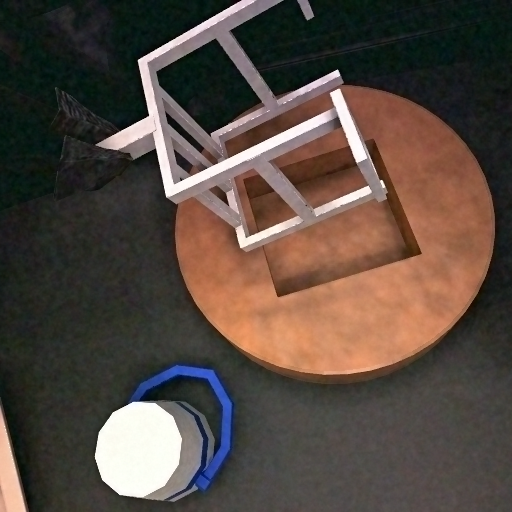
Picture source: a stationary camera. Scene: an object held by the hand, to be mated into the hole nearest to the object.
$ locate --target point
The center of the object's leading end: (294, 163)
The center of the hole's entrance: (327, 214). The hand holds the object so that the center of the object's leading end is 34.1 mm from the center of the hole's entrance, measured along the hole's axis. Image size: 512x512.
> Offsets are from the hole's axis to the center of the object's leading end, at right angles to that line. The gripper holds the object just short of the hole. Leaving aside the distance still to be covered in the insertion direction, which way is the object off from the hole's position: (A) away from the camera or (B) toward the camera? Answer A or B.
A
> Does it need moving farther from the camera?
No.
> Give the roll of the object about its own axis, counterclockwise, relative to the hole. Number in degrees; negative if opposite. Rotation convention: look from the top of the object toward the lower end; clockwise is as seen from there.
0
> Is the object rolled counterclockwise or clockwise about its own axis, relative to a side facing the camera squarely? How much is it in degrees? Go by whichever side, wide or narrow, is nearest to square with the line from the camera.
Clockwise, 17 degrees
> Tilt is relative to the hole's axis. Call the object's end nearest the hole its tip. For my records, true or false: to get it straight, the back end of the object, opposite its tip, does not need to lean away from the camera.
False
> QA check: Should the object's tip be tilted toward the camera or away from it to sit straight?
The tip should be tilted 2° toward the camera.
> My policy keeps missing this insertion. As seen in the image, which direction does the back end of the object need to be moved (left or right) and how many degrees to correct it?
Right, 15 degrees
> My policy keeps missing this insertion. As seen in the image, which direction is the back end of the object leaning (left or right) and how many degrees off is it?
Left, 15 degrees
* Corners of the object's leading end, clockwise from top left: (215, 139), (341, 77), (388, 193), (245, 252)
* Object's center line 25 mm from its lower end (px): (275, 140)
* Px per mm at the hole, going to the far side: 1.7
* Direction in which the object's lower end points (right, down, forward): [0.40, 0.28, 0.88]
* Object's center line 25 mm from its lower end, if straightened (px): (289, 135)
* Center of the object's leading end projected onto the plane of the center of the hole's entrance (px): (299, 195)
